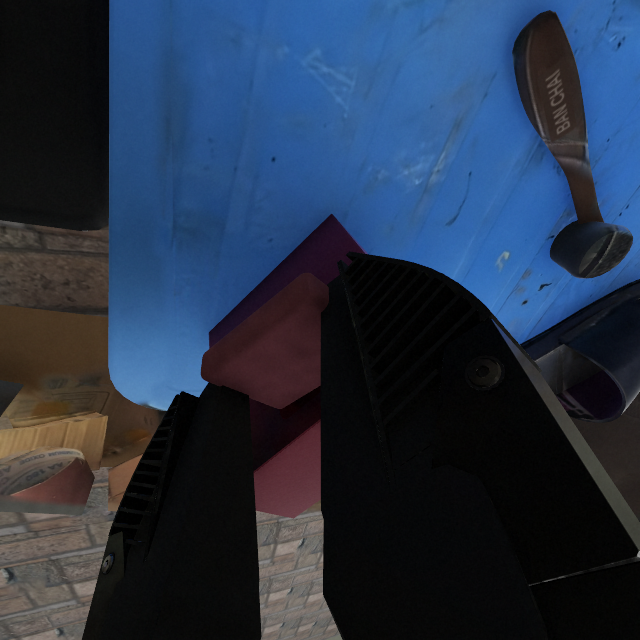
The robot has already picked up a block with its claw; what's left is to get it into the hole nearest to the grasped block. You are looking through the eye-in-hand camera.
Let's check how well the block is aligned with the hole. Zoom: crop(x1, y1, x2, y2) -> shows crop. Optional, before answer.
crop(200, 180, 520, 500)
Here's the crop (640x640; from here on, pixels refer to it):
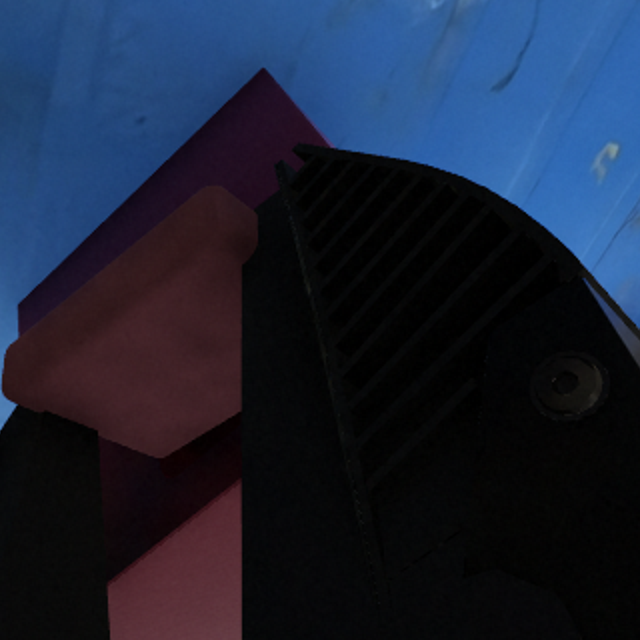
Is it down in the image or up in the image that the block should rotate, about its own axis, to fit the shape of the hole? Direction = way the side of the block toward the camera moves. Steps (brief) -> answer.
Across its leading end, its midline runs from x=160, y=439 to x=365, y=311
Matched to the hole, that would run from x=164, y=462 to x=355, y=290
So it's rolled about 12° down in the image
Final answer: Up
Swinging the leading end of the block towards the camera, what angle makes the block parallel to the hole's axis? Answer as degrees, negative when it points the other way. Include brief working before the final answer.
Leading end at x=254, y=380
30 mm back along its center line: x=133, y=315
If it were straight, that would be at x=140, y=306
The difference has a component of 0.9 px farther from the camera
At about 3.3 px/mm, that's 0.9 / 3.3 = 0.3 mm
Its back end leans asin(0.3 / 30) = 1° that way, so its leading end points closer to the camera
Final answer: -1
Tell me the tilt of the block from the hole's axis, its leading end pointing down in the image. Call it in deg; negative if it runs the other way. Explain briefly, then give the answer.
Leading end at x=254, y=380
30 mm back along its center line: x=133, y=315
If it were straight, that would be at x=140, y=306
The difference has a component of 10.9 px down in the image
At about 6.24 px/mm, that's 10.9 / 6.24 = 1.7 mm
Its back end leans asin(1.7 / 30) = 3° that way, so its leading end points up in the image
Final answer: -3
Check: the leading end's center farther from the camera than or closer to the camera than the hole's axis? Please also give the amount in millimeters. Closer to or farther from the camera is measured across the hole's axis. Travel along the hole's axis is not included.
7.9 mm closer
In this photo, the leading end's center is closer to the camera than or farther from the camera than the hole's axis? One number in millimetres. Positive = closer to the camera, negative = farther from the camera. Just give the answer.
7.9
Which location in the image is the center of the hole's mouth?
x=256, y=369
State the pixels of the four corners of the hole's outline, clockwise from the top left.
x=150, y=421, x=348, y=253, x=385, y=307, x=165, y=485
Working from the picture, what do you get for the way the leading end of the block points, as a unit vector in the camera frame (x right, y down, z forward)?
[0.66, 0.44, 0.61]
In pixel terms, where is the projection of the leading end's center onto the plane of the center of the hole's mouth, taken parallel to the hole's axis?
x=274, y=393
